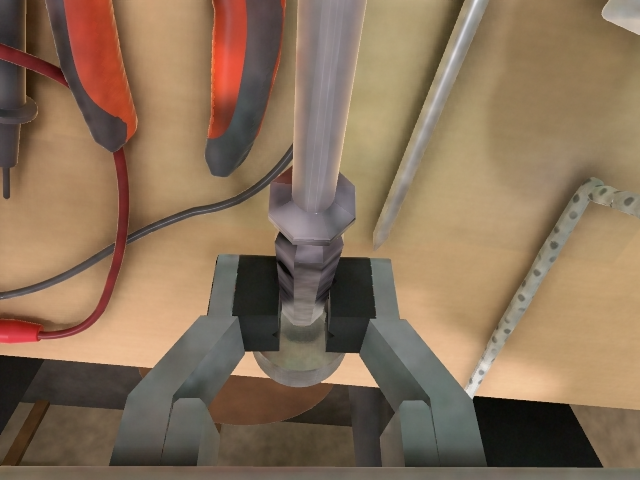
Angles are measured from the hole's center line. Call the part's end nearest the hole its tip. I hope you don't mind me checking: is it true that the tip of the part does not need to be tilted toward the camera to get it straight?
No
